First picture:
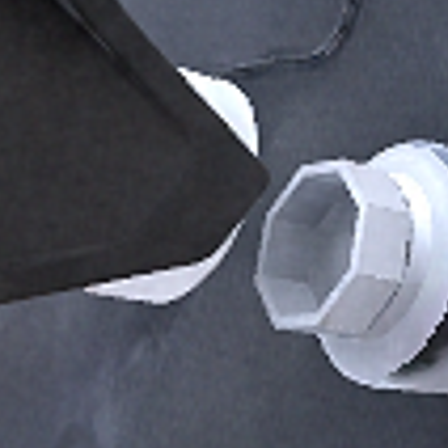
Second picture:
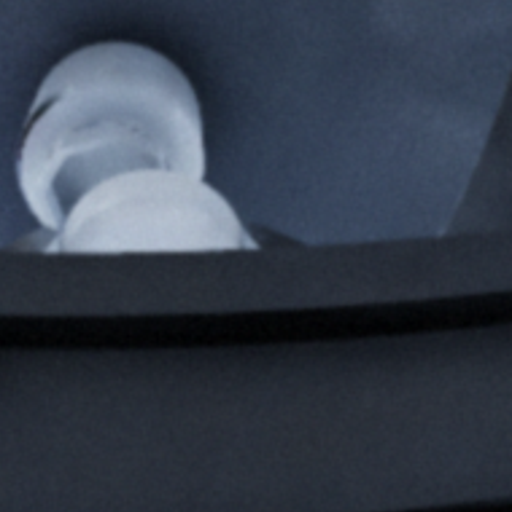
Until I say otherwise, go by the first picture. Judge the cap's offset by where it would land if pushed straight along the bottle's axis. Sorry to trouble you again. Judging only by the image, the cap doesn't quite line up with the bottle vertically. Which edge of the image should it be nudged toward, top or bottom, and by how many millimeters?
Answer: Bottom, 3 mm
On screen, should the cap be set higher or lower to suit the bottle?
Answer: lower
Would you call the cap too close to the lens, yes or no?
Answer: No
